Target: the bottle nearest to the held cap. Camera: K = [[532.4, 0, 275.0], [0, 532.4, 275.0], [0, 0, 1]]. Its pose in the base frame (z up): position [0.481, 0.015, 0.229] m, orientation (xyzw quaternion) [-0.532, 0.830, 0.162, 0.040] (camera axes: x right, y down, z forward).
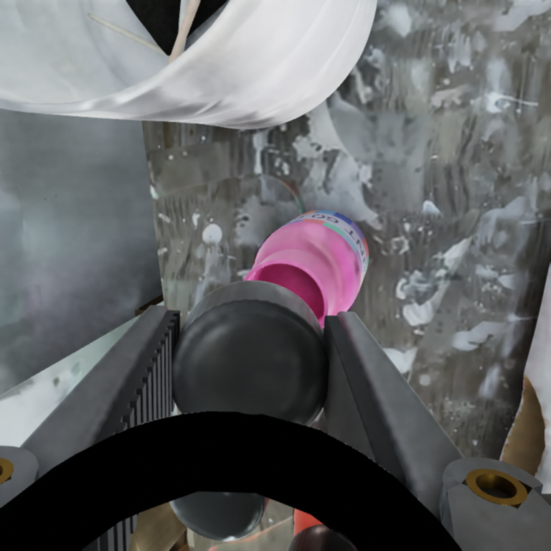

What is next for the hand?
Swing the held cap's tail end 15 deg left, pivoting on its leading end. Move the held cap 2.3 mm toward the top of the picture. Then push it straight on.

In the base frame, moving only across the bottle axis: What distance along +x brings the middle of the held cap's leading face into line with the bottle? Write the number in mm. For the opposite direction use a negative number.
2.0

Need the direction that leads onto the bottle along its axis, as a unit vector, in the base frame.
[0.00, 0.00, -1.00]

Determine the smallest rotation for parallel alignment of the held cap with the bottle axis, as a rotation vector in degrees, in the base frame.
[-13, 7, 0]

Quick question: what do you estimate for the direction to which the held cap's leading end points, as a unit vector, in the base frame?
[0.12, 0.23, -0.97]
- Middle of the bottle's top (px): (282, 305)
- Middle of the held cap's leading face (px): (252, 349)
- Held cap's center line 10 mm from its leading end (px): (250, 366)
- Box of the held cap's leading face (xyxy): [179, 280, 324, 414]
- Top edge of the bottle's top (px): (282, 258)
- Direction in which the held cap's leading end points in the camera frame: [-0.02, -0.24, 0.97]
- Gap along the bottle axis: 31.6 mm
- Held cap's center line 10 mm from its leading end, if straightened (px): (239, 365)
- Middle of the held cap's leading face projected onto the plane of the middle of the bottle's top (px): (281, 312)
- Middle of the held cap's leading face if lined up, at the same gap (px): (252, 341)
